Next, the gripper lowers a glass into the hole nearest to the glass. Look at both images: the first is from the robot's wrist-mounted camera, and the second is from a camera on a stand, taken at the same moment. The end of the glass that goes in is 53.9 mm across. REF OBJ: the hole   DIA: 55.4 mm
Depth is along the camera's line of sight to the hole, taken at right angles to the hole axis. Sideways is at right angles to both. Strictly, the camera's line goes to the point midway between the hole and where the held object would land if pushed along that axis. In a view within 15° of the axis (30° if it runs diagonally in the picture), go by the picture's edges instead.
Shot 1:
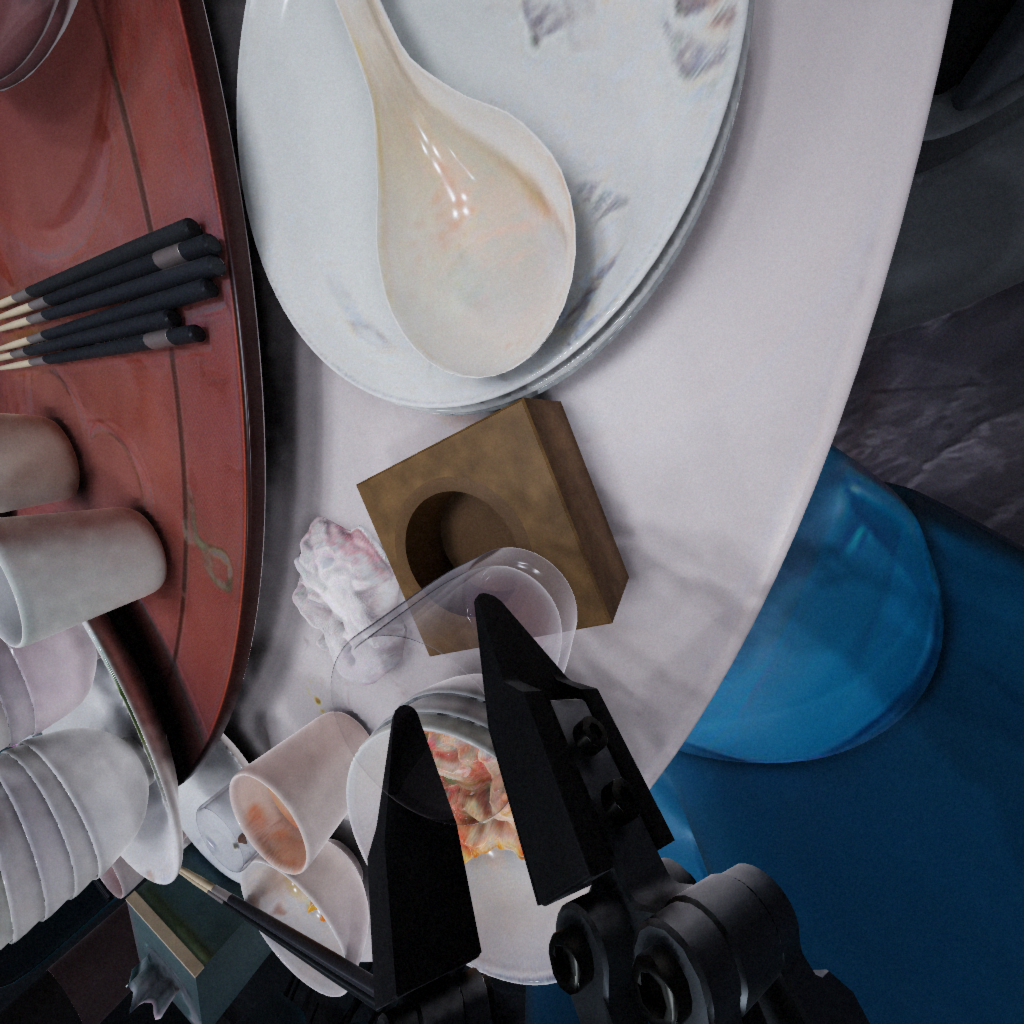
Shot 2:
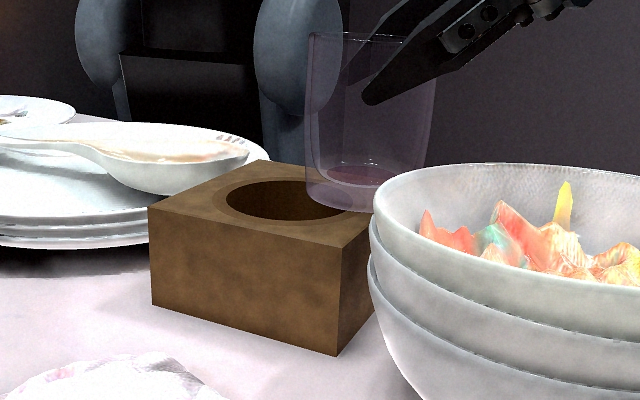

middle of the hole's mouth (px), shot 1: (458, 556)
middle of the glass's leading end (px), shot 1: (518, 604)
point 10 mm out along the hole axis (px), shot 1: (445, 564)
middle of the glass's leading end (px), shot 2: (360, 195)
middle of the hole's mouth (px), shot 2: (289, 198)
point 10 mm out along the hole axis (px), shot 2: (290, 176)
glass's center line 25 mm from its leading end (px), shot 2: (365, 140)
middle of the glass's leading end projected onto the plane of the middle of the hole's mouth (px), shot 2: (360, 197)
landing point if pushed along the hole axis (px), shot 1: (518, 603)

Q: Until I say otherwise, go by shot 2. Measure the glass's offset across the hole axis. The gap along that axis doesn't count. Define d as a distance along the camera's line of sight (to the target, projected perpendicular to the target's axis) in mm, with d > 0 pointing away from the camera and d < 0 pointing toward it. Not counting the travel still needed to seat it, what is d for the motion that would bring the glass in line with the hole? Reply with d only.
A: -6.6

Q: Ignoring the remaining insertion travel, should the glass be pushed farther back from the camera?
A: No.

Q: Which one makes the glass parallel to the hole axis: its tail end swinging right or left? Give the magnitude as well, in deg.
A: 1° left
